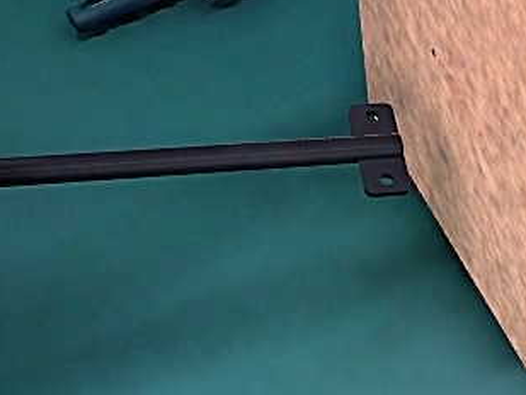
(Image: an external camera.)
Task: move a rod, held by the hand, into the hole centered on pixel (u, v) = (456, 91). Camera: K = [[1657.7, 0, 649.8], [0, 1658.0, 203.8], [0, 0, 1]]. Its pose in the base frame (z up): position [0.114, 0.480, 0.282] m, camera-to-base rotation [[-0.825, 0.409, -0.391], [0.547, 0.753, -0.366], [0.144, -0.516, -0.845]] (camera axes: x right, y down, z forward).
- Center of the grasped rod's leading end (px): (401, 146)
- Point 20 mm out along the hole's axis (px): (338, 131)
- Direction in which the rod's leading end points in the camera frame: [0.93, -0.08, 0.36]
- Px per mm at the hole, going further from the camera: 1.7
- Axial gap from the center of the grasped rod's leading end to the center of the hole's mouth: 9 mm
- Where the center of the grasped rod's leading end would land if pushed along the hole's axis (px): (453, 128)
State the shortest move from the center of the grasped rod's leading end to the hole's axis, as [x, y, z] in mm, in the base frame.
[0.0, 0.1, 10.8]
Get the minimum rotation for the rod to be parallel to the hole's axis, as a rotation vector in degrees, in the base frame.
[1, 8, 13]
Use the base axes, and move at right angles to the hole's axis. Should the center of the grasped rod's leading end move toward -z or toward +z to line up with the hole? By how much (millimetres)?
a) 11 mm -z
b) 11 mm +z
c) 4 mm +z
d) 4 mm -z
b
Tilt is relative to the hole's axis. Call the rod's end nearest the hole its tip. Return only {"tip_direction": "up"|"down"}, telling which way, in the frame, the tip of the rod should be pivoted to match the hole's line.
{"tip_direction": "up"}
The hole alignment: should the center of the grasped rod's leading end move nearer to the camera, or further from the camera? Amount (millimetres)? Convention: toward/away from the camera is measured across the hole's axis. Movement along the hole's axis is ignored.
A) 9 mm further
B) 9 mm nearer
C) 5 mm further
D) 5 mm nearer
B
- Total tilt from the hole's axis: 15°
